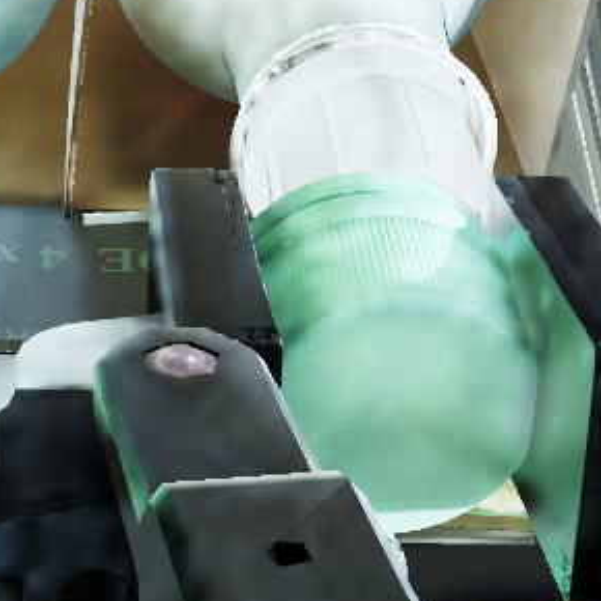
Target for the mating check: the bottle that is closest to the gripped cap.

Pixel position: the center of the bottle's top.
(390, 256)
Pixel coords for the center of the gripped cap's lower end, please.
(358, 289)
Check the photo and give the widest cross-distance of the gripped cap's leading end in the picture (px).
281 px
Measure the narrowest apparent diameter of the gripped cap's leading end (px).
227 px
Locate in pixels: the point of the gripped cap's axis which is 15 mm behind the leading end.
(384, 393)
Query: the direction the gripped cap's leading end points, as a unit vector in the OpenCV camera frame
[-0.03, -0.50, 0.86]
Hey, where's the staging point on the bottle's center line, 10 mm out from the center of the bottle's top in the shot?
(408, 324)
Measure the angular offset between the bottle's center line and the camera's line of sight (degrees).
37°
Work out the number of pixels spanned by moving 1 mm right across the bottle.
11.2
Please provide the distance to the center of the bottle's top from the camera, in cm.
17.2 cm
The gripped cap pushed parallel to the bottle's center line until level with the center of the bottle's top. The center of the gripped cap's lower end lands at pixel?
(353, 268)
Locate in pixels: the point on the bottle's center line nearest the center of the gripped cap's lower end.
(396, 277)
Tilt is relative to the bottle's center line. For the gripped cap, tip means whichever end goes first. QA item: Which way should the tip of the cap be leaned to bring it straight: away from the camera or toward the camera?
The tip should be leaned 2° toward the camera.
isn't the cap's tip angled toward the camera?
no
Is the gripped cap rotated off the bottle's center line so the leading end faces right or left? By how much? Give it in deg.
left, 1°
